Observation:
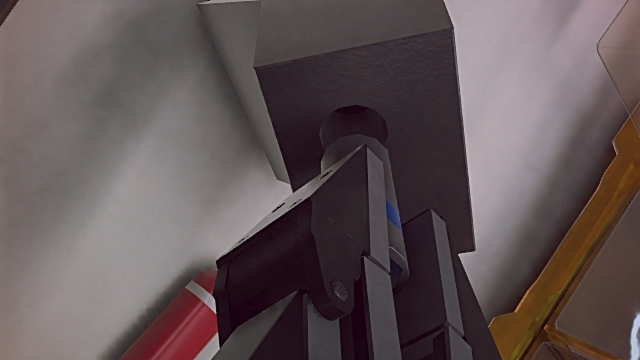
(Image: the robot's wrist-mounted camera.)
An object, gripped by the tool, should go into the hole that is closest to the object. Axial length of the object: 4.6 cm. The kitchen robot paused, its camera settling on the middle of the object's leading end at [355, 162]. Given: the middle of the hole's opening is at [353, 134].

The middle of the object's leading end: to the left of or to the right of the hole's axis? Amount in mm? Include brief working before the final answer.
Leading end at [355, 162], hole at [353, 134]
Gap along the axis ≈ 12.9 mm
Pushed straight in, it lands at [353, 136]
Its miss has a component of 0.9 px left
Scale that way ≈ 3.36 px/mm
Offset = 0.9 / 3.36 = 0.3 mm
Final answer: left, 0.3 mm
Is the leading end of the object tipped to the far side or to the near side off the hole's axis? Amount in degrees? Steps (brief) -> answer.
If it were straight, the object would be seen about 37° from end-on
It's seen about 34° from end-on
Its tail end leans 37 - 34 = 3° to the near side, so its leading end points to the far side
Final answer: far side, 3 degrees
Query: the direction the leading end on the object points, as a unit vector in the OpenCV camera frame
[-0.01, -0.58, 0.82]
